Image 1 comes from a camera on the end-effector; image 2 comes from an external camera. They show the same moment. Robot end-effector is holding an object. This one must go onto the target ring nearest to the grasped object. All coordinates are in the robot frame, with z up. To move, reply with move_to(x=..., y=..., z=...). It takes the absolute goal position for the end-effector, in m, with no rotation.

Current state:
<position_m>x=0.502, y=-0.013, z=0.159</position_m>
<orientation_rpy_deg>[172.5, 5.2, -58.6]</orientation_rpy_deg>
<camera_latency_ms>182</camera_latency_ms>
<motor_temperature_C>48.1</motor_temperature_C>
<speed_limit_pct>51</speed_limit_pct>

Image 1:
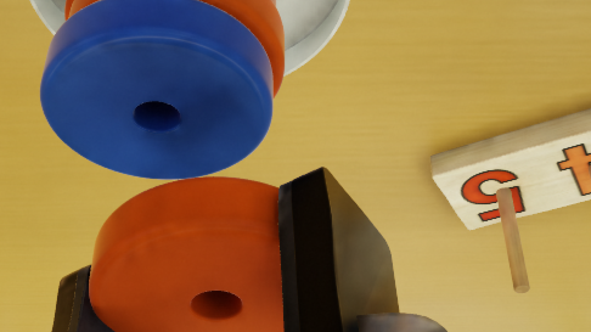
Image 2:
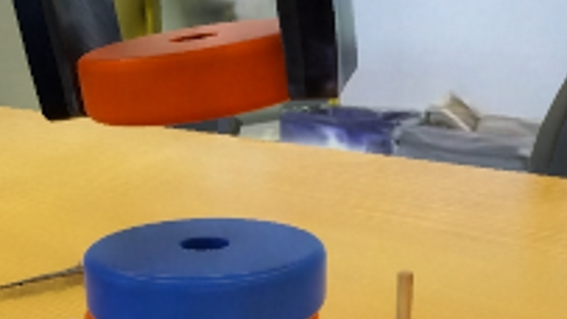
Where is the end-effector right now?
x=0.502, y=-0.013, z=0.159
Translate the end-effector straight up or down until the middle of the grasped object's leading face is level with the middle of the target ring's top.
move_to(x=0.502, y=-0.013, z=0.139)
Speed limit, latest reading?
51%
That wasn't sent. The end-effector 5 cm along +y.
move_to(x=0.502, y=0.037, z=0.159)
